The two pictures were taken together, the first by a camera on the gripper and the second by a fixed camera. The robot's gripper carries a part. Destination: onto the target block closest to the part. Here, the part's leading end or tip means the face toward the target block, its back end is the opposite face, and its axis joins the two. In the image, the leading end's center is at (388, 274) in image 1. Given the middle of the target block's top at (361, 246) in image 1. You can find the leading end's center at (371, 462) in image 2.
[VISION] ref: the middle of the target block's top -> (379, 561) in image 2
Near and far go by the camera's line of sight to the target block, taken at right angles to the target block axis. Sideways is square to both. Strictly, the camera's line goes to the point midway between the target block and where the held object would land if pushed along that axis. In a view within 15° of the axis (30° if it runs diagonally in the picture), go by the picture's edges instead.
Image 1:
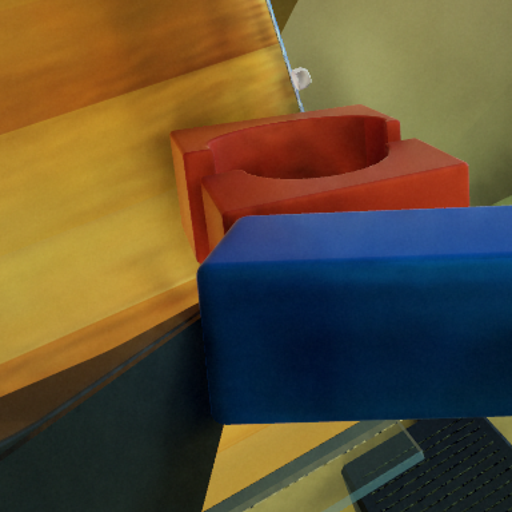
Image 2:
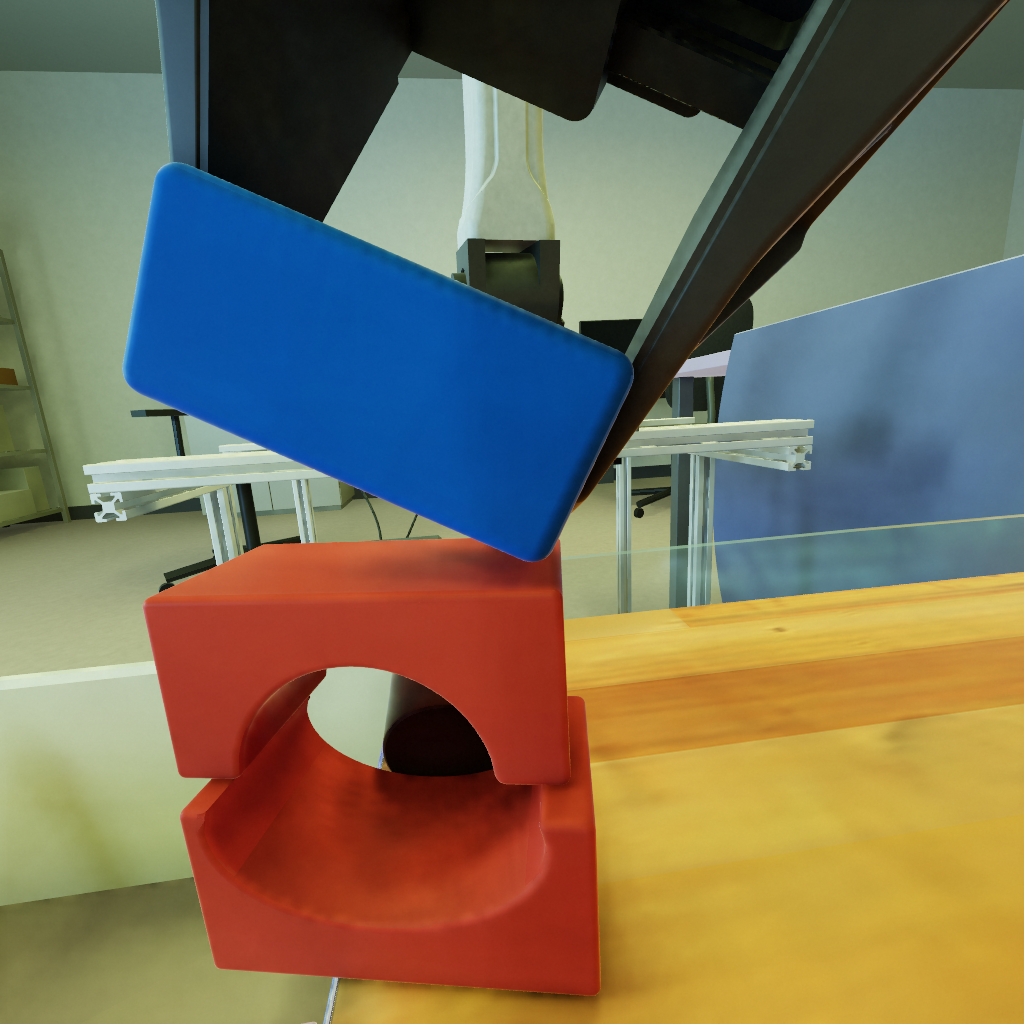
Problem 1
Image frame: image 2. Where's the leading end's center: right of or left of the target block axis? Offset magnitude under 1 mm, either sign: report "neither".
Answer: neither
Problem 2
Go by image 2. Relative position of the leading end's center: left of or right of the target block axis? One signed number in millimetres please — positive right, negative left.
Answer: 1
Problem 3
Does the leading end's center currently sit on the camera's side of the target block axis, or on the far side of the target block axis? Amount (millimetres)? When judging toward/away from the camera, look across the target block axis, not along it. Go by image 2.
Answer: 1 mm to the camera's side
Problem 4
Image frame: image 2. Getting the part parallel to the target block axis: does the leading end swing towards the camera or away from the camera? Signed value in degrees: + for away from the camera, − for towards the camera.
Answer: -13.5
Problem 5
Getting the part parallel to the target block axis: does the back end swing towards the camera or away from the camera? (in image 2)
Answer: away
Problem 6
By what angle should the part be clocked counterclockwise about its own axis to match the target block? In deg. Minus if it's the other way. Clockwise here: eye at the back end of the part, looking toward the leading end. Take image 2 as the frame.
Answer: 1.2
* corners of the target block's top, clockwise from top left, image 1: (221, 212), (471, 161), (474, 274), (238, 341)
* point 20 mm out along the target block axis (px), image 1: (398, 281)
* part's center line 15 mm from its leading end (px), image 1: (385, 308)
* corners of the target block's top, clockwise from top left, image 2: (134, 599), (261, 541), (561, 532), (563, 592)
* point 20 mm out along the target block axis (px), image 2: (364, 440)
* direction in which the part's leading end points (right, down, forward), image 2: [-0.38, 0.88, 0.29]
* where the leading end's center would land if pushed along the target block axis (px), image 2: (382, 561)
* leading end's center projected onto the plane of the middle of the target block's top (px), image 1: (358, 246)
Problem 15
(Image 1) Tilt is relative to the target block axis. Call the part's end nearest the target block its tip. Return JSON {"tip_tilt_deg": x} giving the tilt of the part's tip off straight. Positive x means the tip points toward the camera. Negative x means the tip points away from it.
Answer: {"tip_tilt_deg": -19.1}
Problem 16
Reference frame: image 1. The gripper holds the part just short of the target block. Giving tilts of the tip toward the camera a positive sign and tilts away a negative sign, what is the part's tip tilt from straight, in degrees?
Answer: -19.1°
